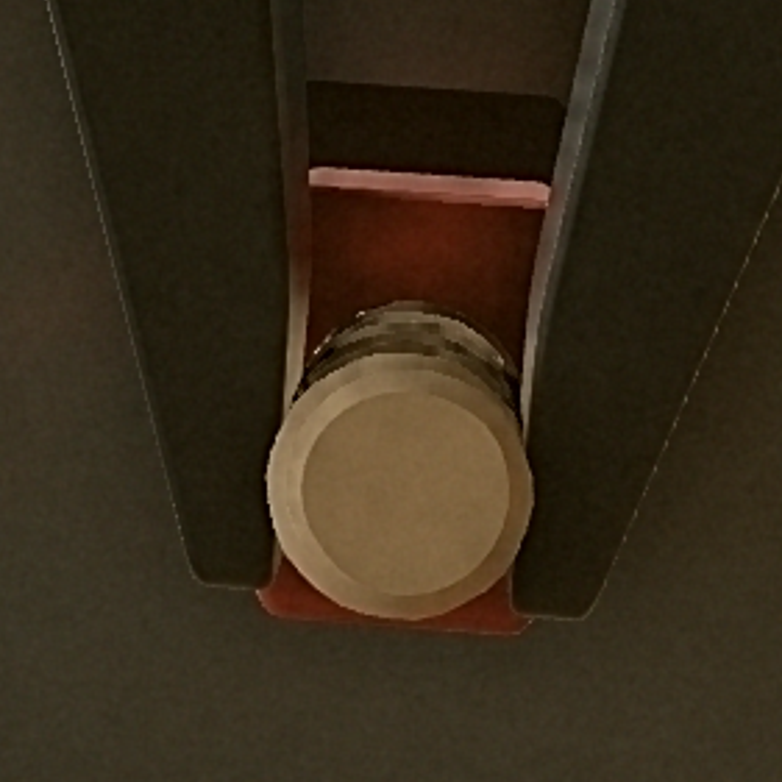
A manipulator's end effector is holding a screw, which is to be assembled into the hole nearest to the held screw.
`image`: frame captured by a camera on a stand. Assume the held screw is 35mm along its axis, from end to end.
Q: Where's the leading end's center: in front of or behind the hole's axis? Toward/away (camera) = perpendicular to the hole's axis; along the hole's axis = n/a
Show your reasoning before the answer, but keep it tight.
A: Leading end at (414, 379), hole at (408, 313)
Gap along the axis ≈ 4.5 mm
Pushed straight in, it lands at (417, 353)
Its miss has a component of 39.2 px away from the viewer
Scale that way ≈ 15.98 px/mm
Offset = 39.2 / 15.98 = 2.5 mm
Answer: behind

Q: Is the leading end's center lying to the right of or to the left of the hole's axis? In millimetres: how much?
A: 0.8 mm right

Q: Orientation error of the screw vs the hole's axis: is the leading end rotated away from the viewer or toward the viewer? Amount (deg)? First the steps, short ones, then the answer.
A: If it were straight, the screw would be seen about 20° from end-on
It's seen about 9° from end-on
Its back end leans 20 - 9 = 11° toward the viewer, so its leading end points away from the viewer
Answer: 11 deg away

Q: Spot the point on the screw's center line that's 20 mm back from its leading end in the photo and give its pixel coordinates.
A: (405, 440)

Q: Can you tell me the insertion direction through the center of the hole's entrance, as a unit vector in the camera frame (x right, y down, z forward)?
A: [0.08, -0.35, 0.93]
